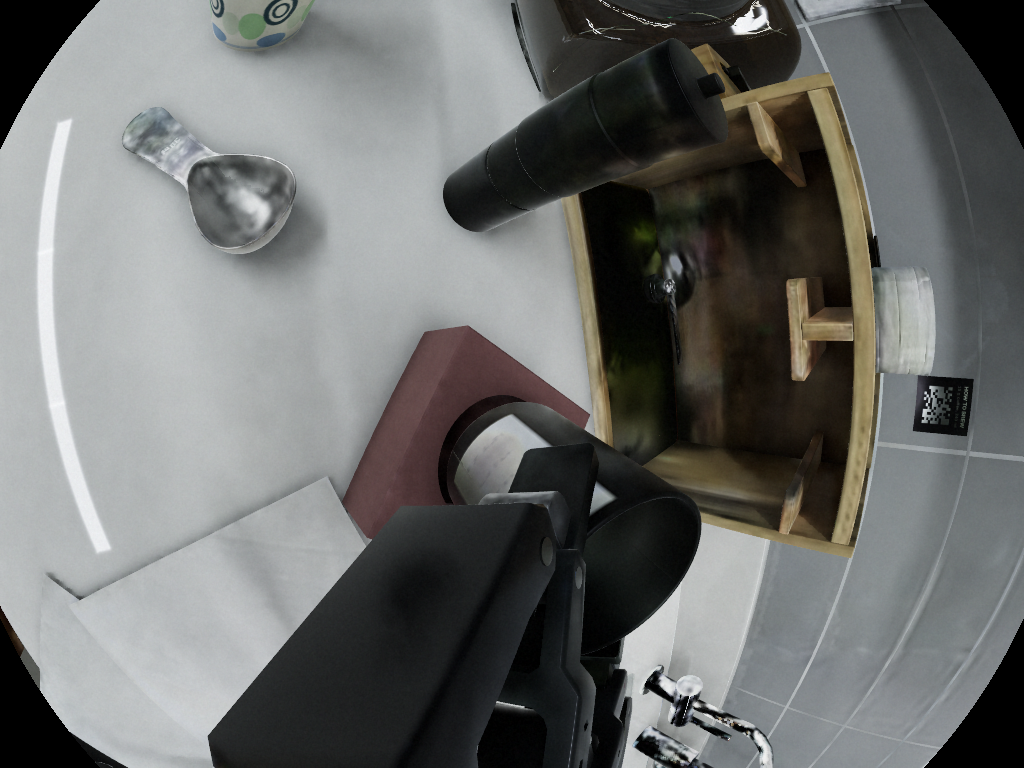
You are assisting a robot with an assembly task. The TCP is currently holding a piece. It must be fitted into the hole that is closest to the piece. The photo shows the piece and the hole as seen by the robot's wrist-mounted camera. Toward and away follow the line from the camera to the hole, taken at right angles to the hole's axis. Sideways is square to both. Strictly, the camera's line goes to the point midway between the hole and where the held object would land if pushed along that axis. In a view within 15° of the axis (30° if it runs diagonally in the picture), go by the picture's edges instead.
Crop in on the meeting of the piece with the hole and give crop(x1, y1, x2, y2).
crop(350, 300, 800, 750)
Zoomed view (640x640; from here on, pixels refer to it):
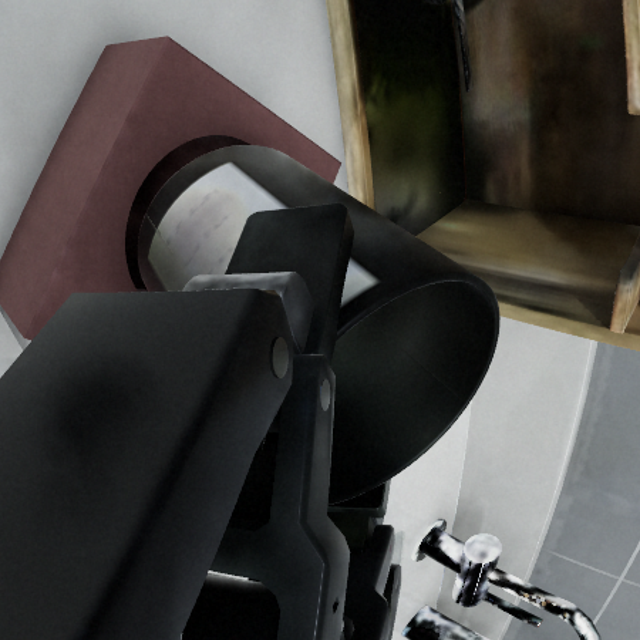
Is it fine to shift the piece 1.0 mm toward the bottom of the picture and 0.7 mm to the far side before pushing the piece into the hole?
No. Swing the piece's tail end 16 degrees toward the top of the picture and 6 degrees to the far side, pivoting on its leading end. Then make that move, and slide it straight in.
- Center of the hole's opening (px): [212, 232]
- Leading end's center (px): [230, 235]
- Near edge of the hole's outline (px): [132, 201]
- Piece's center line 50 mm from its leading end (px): [311, 322]
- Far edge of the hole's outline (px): [277, 255]
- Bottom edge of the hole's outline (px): [178, 322]
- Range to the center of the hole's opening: 18.6 cm
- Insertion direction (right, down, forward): [-0.60, -0.05, 0.80]
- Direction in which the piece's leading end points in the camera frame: [-0.40, -0.27, 0.88]
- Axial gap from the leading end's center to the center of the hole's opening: 10.2 mm
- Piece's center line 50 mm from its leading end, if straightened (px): [349, 277]
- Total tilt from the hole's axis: 17 degrees
